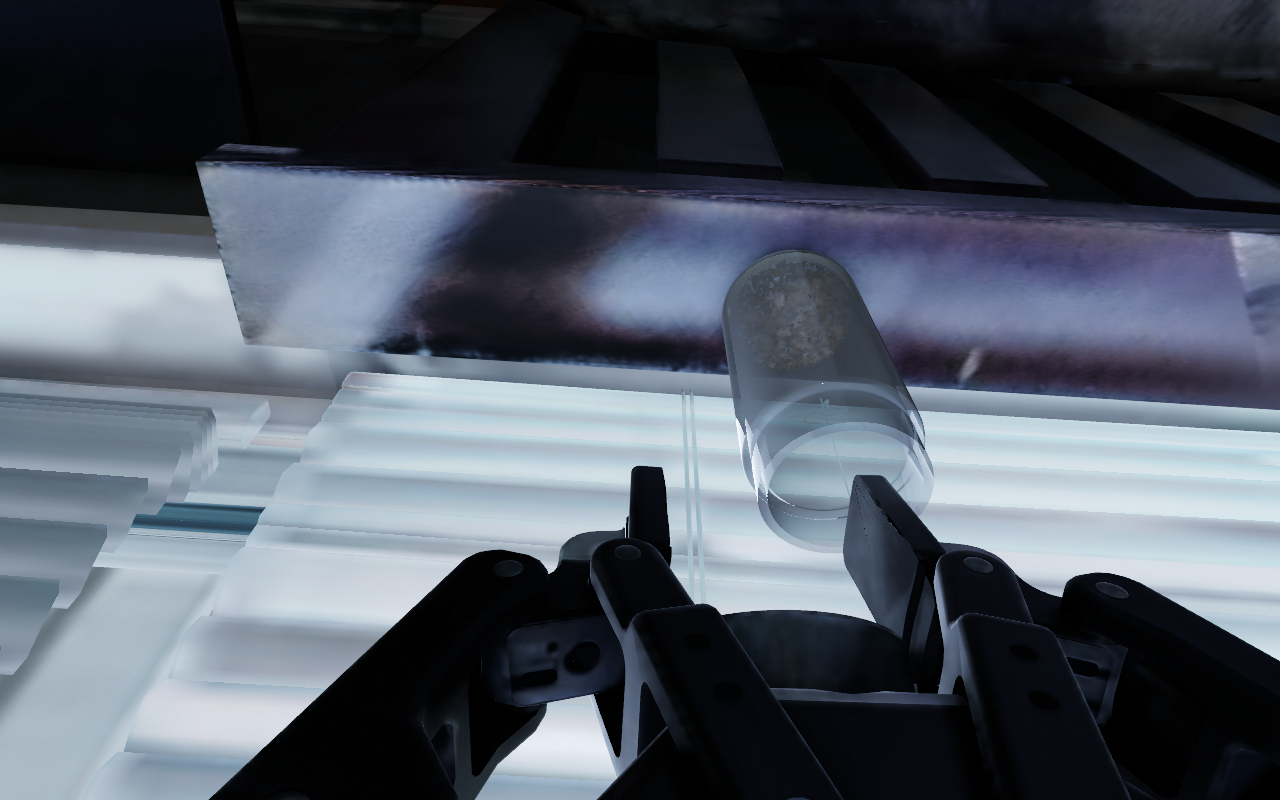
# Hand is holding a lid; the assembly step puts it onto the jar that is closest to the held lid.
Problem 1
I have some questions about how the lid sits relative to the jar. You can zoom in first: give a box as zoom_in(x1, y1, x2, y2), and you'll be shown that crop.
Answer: zoom_in(460, 250, 1010, 800)
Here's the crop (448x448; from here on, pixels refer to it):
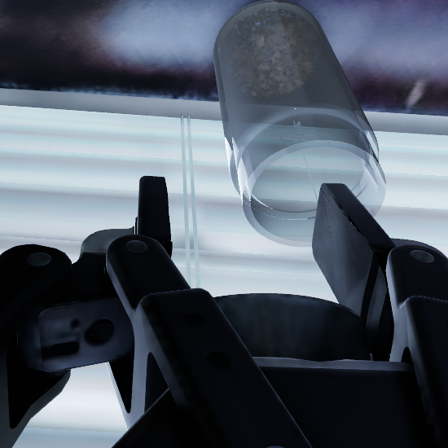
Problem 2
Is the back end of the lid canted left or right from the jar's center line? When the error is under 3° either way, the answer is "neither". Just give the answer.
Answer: Left
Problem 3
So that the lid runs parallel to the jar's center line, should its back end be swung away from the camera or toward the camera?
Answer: Toward
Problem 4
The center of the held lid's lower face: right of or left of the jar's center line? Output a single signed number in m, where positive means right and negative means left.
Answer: -0.0198
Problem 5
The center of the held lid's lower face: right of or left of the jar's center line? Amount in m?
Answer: Left, 0.0198 m
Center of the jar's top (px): (313, 197)
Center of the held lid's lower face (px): (258, 328)
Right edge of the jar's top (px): (387, 182)
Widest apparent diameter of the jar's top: 146 px
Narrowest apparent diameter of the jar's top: 105 px
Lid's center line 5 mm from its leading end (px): (260, 352)
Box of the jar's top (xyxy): [242, 139, 386, 247]
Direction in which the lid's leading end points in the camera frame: [0.04, -0.81, 0.59]
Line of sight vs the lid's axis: 73°
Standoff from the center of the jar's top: 0.0400 m
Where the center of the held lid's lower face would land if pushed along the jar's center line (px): (240, 206)
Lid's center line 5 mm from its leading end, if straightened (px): (261, 348)
